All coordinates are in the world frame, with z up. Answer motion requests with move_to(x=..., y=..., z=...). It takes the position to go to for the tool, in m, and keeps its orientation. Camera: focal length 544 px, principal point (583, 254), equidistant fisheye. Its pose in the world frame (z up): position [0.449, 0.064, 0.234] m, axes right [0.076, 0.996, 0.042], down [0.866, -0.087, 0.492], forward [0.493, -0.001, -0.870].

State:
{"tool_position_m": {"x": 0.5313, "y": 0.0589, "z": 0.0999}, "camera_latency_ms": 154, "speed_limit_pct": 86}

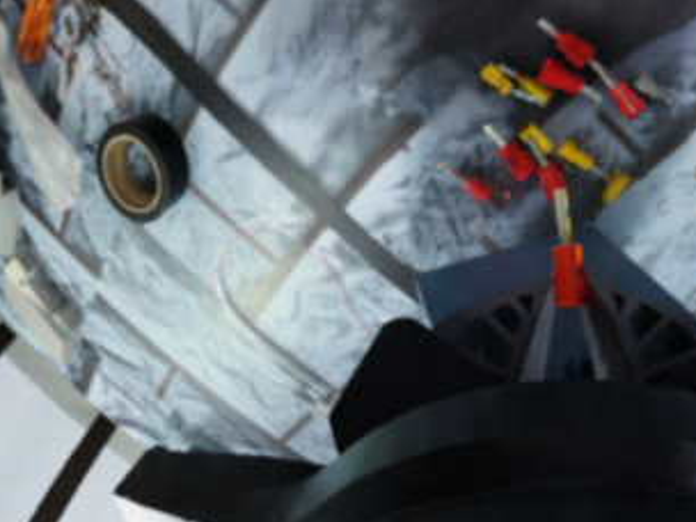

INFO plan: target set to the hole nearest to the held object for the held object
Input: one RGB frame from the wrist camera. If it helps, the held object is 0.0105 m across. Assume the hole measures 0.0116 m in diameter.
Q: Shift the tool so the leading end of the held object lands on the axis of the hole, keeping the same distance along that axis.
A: move_to(x=0.5313, y=0.0588, z=0.0971)

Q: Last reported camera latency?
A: 154 ms
